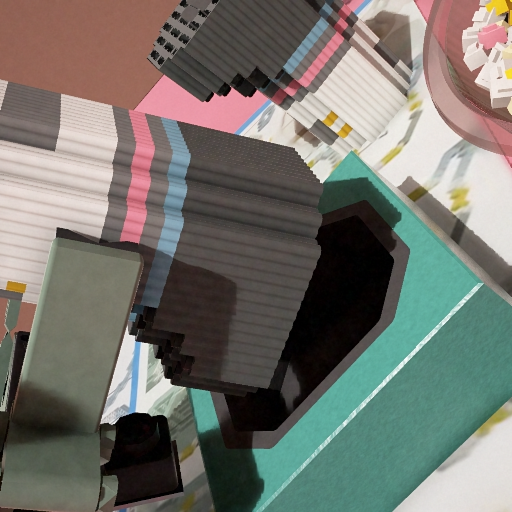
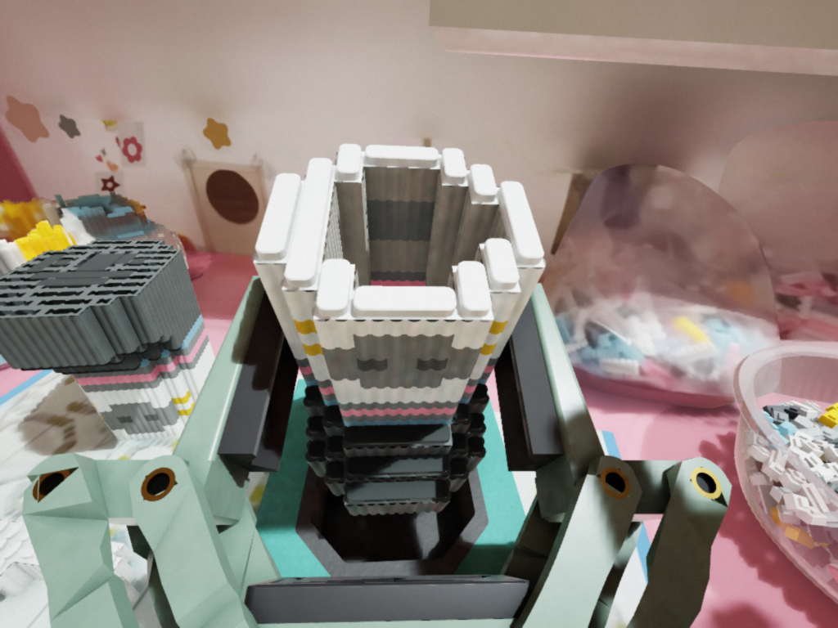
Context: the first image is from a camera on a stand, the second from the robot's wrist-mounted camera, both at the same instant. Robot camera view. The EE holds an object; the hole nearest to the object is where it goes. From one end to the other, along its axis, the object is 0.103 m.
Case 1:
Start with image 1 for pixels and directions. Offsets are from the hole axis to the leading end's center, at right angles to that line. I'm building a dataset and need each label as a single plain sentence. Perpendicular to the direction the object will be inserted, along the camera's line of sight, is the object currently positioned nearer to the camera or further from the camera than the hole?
It is positioned nearer to the camera.
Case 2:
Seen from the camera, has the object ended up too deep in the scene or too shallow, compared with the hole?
Too shallow
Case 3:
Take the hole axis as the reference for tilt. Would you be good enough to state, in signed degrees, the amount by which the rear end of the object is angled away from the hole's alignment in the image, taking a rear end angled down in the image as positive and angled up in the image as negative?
+21°
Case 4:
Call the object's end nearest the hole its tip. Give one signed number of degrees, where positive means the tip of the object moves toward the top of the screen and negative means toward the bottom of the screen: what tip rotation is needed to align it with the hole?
-21
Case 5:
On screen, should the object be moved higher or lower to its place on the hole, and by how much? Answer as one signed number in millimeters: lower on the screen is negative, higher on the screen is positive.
-8.3 mm
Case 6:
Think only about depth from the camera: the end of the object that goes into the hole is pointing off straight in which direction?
Toward the camera
